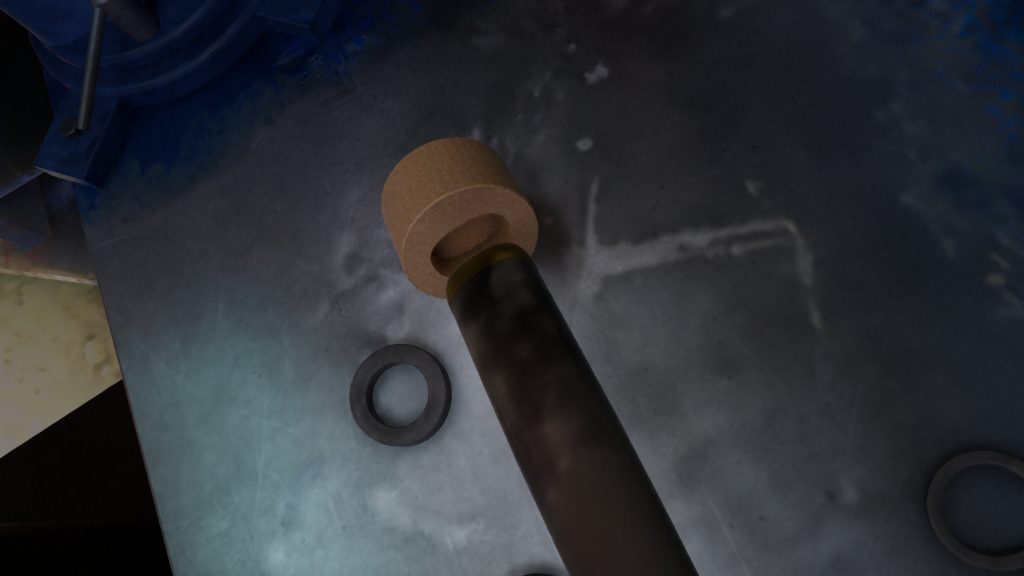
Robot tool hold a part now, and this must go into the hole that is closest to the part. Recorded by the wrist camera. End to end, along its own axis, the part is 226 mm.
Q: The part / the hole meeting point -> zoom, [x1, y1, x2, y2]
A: [260, 10, 820, 570]
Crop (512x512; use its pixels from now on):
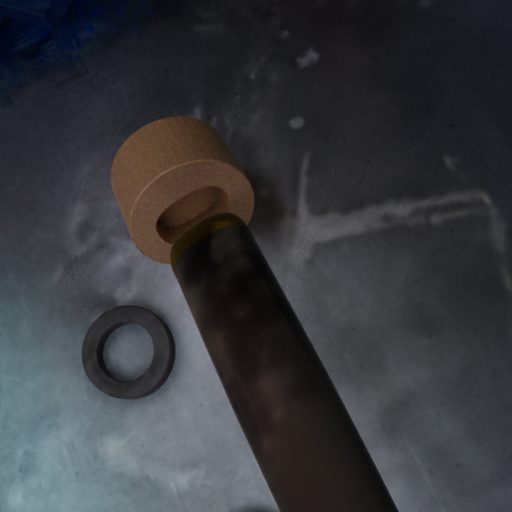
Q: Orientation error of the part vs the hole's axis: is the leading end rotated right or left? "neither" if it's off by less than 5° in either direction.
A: neither
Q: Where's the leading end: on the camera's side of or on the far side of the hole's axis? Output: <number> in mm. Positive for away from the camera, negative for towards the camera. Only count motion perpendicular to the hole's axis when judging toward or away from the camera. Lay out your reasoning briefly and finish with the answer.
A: Leading end at [206, 239], hole at [193, 215]
Gap along the axis ≈ 31.0 mm
Pushed straight in, it lands at [181, 189]
Its miss has a component of 29.0 px towards the camera
Scale that way ≈ 1.93 px/mm
Offset = 29.0 / 1.93 = 15.0 mm
=> -15.0
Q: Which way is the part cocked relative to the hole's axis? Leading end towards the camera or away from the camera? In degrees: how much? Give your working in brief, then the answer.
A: Leading end at [206, 239]
50 mm back along its center line: [252, 332]
If it were straight, that would be at [257, 341]
The difference has a component of 9.1 px towards the camera
At about 1.99 px/mm, that's 9.1 / 1.99 = 4.6 mm
Its back end leans asin(4.6 / 50) = 5° that way, so its leading end points away from the camera
=> away, 5°
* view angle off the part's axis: 39°
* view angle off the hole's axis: 42°
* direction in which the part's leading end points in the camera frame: [-0.31, -0.58, 0.76]
